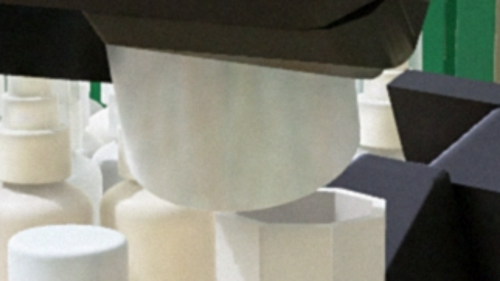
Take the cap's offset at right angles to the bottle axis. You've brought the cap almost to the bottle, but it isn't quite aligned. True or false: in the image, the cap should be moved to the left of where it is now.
False
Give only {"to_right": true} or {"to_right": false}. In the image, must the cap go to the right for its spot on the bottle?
{"to_right": true}
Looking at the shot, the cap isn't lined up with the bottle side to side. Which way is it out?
Left
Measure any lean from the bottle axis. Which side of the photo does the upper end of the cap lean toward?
The left.
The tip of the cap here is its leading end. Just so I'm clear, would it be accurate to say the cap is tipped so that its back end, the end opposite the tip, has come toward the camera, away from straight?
Yes
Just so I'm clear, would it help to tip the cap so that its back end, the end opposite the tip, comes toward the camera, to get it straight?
No
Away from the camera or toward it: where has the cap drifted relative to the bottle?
Toward it
